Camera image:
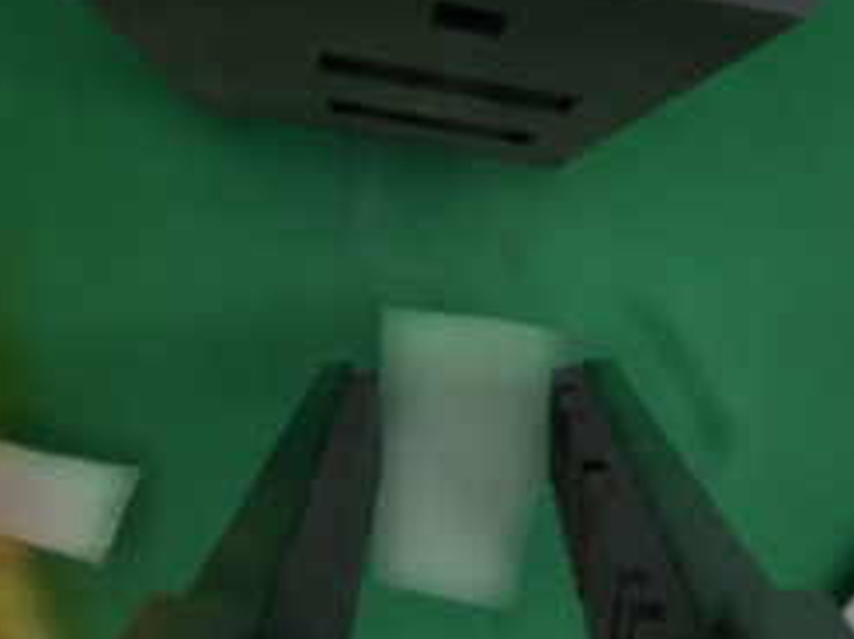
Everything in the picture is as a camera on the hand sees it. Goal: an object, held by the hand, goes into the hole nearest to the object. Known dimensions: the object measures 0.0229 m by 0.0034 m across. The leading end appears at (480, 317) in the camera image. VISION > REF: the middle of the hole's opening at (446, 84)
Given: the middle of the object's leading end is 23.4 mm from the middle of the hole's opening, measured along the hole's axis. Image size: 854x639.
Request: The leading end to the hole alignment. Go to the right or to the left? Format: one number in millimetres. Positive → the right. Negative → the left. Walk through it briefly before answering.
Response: Leading end at (480, 317), hole at (446, 84)
Gap along the axis ≈ 23.4 mm
Pushed straight in, it lands at (512, 93)
Its miss has a component of 66.9 px to the right
Scale that way ≈ 9.27 px/mm
Offset = 66.9 / 9.27 = 7.2 mm
Answer: -7.2
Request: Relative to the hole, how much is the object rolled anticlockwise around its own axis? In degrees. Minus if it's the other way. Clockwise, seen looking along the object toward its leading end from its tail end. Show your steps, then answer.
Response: Across its leading end, its midline runs from (384, 303) to (577, 331)
Matched to the hole, that would run from (382, 302) to (574, 332)
So it's rolled about 11° anticlockwise
Answer: 11
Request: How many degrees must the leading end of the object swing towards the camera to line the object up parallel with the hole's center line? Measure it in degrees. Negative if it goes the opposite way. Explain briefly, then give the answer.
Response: If it were straight, the object would be seen about 92° from end-on
It's seen about 88° from end-on
Its tail end leans 92 - 88 = 4° nearer to the camera, so its leading end points further from the camera
Answer: 4
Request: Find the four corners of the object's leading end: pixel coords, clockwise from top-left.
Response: (382, 302), (578, 331), (576, 332), (386, 304)
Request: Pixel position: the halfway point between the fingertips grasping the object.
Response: (467, 414)
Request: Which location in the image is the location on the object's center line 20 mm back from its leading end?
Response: (455, 485)
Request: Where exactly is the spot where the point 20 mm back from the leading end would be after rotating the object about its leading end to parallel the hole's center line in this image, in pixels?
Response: (456, 483)
